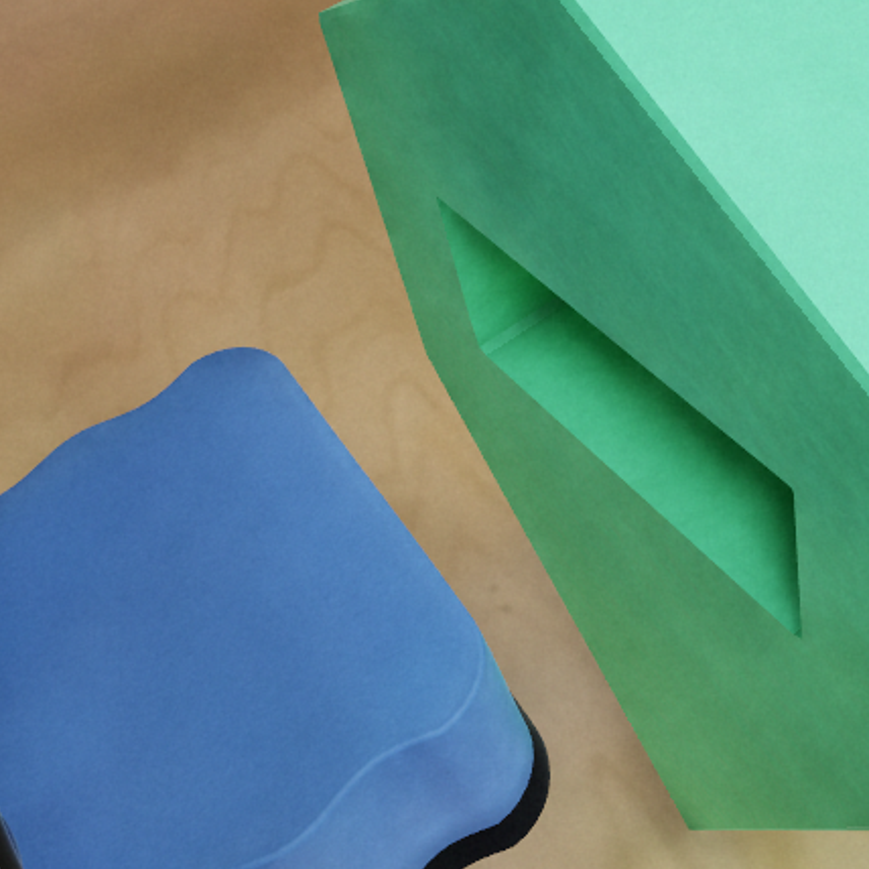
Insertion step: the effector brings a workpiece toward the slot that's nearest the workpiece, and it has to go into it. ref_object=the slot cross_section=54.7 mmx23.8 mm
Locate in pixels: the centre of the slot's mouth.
[610, 407]
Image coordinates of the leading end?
[413, 542]
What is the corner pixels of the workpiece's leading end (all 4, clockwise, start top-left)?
[271, 337], [498, 642], [566, 762], [352, 469]
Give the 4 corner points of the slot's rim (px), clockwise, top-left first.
[435, 194], [795, 491], [801, 642], [478, 348]
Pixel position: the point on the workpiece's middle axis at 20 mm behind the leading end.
[231, 666]
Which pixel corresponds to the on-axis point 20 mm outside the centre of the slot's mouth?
[448, 519]
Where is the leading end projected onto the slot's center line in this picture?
[413, 542]
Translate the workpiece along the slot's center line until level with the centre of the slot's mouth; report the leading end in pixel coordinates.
[610, 407]
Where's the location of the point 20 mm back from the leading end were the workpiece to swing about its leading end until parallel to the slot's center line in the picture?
[231, 668]
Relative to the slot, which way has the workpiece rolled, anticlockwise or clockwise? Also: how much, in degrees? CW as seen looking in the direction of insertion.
1.7° anticlockwise
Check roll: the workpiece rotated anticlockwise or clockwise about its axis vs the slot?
anticlockwise
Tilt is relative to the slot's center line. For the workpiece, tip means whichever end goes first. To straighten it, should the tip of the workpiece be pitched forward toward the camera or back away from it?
The tip should be pitched back away from the camera.
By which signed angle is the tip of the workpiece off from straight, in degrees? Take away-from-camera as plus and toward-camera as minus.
-7.5°
